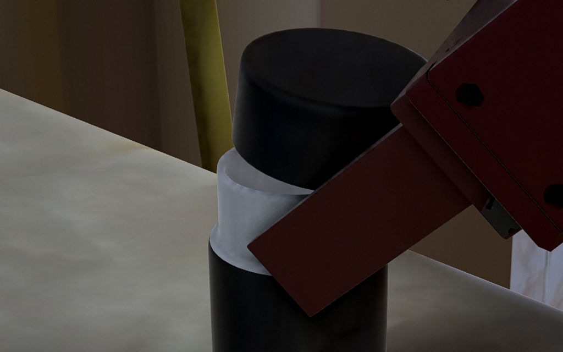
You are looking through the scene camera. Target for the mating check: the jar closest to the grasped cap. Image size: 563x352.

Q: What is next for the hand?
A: Swing the grasped cap's top 8 deg to the left and 4 deg further from the camera, pivoting on its bottom. Shift the grasped cap 8.4 mm to the left and 6.2 mm further from the camera. Then slide it straight on.
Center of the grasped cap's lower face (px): (329, 146)
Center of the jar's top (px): (297, 163)
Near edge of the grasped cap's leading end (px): (329, 193)
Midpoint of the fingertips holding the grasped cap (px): (323, 225)
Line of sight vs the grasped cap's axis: 64 deg
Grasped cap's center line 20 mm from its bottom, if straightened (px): (329, 72)
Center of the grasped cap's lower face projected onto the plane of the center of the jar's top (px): (329, 172)
